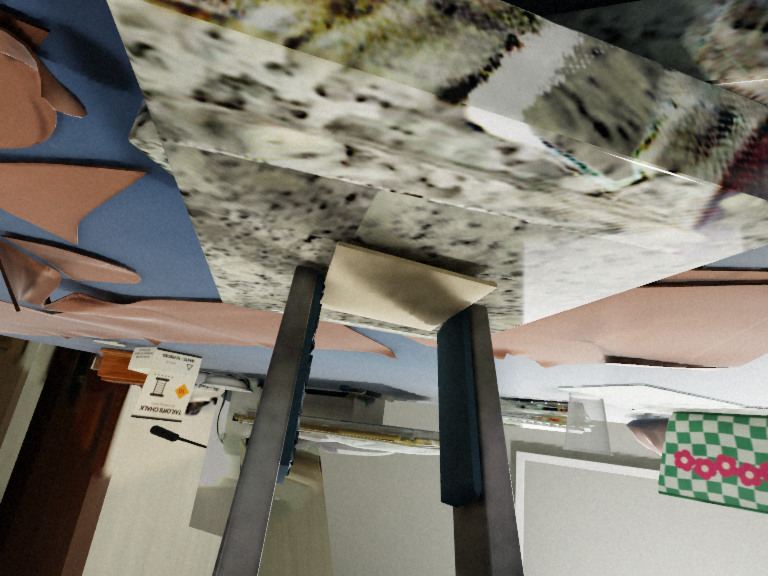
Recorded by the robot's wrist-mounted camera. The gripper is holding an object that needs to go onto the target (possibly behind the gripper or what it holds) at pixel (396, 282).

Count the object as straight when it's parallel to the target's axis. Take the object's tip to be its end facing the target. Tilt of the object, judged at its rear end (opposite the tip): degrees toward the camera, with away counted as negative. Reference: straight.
2.9°

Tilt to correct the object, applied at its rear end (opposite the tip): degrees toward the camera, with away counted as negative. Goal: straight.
-2.9°

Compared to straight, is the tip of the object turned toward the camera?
No

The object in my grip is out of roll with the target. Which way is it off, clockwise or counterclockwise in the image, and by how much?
Counterclockwise, by 1.6°.
